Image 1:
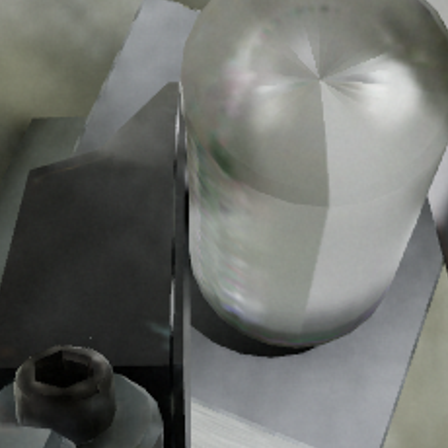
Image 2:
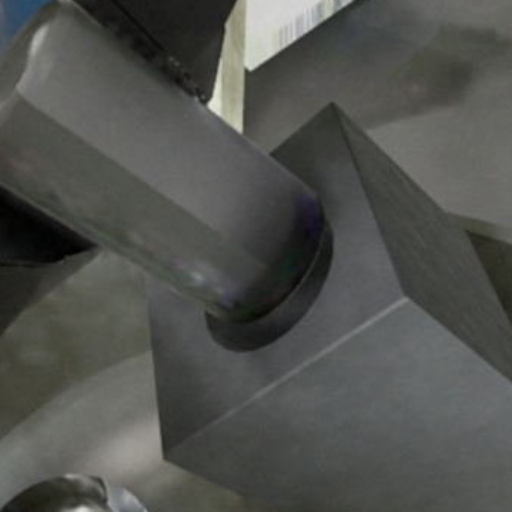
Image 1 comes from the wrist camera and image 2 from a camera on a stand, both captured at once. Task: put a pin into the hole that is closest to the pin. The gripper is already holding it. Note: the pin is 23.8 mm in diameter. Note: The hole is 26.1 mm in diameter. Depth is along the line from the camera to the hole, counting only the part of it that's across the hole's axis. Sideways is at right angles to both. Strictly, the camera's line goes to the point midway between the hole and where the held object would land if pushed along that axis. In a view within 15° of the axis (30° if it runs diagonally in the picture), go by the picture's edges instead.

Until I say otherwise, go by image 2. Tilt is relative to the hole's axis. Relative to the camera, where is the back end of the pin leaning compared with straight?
Away from the camera
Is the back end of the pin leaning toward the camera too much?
No
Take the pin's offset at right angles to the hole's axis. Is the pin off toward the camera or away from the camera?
toward the camera
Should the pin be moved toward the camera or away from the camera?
away from the camera
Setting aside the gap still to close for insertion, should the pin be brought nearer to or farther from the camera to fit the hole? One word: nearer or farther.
farther
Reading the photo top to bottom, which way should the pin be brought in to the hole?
Toward the bottom
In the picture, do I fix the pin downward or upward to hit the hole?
Fix it downward in the picture.
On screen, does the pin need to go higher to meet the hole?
No
